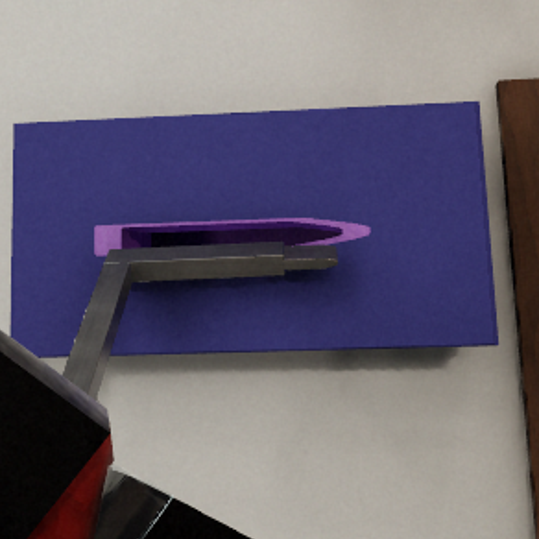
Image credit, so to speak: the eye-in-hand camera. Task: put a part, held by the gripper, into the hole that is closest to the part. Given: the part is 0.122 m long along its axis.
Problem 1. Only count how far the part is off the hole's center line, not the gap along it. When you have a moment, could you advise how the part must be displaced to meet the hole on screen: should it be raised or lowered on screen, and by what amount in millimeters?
Raised, 4.2 mm
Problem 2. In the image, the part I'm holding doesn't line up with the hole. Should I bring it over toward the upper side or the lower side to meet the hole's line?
upper
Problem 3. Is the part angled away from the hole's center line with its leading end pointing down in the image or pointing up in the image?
Up
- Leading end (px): (222,253)
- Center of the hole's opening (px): (230,235)
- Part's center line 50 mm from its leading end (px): (205,378)
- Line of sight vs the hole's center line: 7°
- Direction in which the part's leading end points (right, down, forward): [0.03, -0.25, 0.97]
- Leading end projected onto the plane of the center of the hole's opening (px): (226,254)
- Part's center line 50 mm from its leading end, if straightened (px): (185,250)
